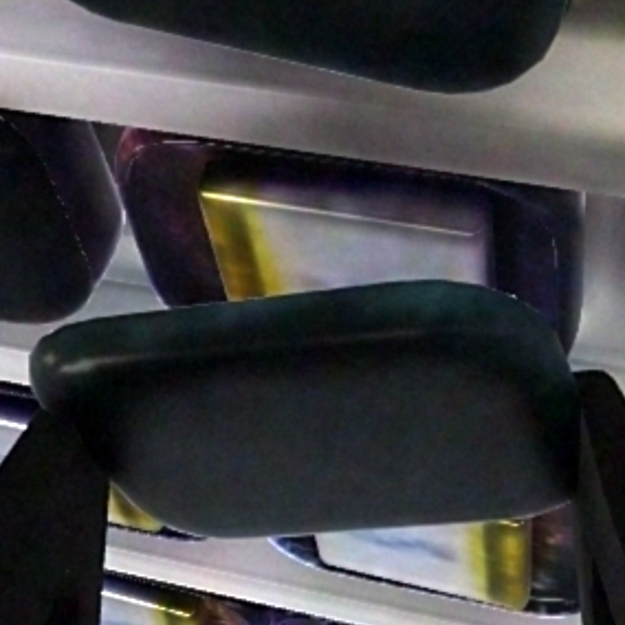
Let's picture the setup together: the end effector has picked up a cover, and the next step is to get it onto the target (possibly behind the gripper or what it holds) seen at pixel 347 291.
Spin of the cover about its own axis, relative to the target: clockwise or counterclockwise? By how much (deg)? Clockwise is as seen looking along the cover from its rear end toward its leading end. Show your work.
Across its leading end, its midline runs from [85, 435] to [579, 386]
Matched to the target, that would run from [67, 411] to [584, 413]
So it's rolled about 12° counterclockwise
Final answer: counterclockwise, 12 degrees
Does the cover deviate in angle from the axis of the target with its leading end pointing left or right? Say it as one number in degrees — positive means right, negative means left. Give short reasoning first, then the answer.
Leading end at [320, 412]
10 mm back along its center line: [311, 523]
If it were straight, that would be at [290, 520]
The difference has a component of 21.6 px right
At about 11.99 px/mm, that's 21.6 / 11.99 = 1.8 mm
Its rear end leans asin(1.8 / 10) = 10° that way, so its leading end points left
Final answer: -10
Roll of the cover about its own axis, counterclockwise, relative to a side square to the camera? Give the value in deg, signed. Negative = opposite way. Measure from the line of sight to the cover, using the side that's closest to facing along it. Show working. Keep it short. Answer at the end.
Across its leading end, its midline runs from [85, 435] to [579, 386]
Square to the camera, that would run from [60, 391] to [580, 433]
So it's rolled about 21° counterclockwise
Final answer: 21
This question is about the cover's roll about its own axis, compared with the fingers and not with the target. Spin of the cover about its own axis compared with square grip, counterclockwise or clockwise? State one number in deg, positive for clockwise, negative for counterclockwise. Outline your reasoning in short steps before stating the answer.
Across its leading end, its midline runs from [85, 435] to [579, 386]
Square in the fingers, that would run from [64, 404] to [583, 420]
So it's rolled about 15° counterclockwise
Final answer: -15
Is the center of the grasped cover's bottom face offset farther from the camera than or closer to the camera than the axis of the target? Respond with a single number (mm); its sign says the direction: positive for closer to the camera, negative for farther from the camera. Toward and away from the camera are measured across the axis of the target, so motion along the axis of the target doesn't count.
8.6
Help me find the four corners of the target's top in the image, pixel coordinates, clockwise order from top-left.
[189, 191], [483, 232], [493, 383], [233, 340]
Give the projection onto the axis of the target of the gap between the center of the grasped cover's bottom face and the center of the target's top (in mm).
17.7 mm
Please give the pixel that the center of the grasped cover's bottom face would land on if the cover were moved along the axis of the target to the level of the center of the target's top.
[365, 248]
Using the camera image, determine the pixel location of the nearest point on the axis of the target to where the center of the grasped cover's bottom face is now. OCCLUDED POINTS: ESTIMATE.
[302, 451]
